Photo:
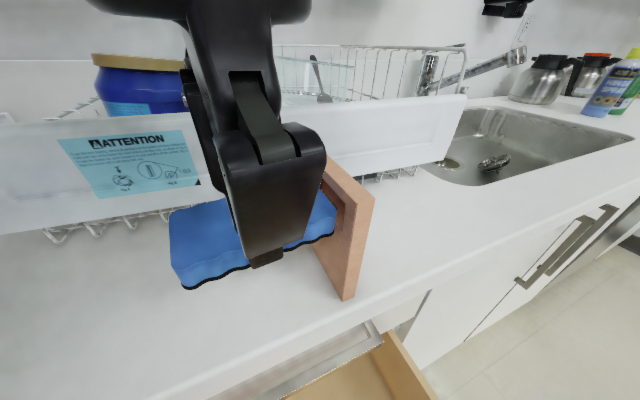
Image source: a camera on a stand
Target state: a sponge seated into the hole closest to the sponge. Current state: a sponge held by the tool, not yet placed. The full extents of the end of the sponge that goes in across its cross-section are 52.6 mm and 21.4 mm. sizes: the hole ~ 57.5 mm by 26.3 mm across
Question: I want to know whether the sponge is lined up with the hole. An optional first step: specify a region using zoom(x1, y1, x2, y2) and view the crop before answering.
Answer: zoom(140, 110, 430, 400)
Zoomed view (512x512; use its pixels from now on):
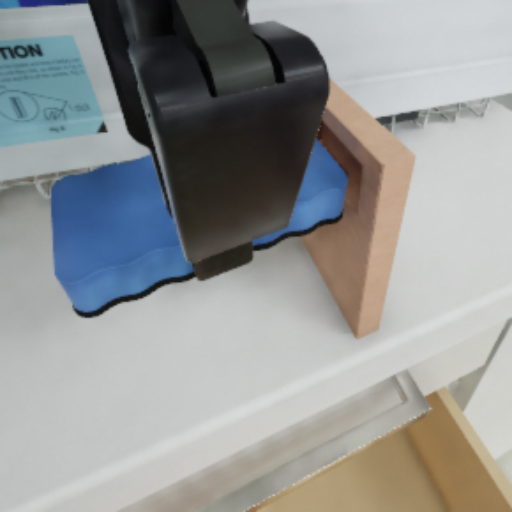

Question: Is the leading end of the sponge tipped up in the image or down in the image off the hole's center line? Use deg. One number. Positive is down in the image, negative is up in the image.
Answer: -3

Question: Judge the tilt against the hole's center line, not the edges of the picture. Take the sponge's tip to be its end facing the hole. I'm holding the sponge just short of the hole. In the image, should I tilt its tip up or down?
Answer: Down

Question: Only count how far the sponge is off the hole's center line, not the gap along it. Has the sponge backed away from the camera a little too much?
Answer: Yes

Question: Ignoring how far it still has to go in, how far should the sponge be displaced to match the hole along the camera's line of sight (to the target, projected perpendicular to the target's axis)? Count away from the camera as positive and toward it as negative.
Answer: -5.9 mm

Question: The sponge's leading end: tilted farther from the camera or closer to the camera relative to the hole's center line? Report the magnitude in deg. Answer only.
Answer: farther, 3°

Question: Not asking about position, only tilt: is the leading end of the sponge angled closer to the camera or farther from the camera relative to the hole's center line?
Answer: farther

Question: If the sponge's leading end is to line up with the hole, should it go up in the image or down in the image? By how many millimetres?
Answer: up, 3.9 mm
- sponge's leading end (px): (322, 164)
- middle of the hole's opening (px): (329, 153)
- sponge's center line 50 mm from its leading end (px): (217, 197)
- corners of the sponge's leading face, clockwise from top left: (300, 119), (351, 178), (345, 212), (299, 153)
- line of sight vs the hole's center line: 68°
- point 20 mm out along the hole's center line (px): (287, 163)
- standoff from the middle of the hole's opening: 2.2 mm
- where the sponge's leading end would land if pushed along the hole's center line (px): (326, 163)
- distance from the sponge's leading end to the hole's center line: 7.1 mm
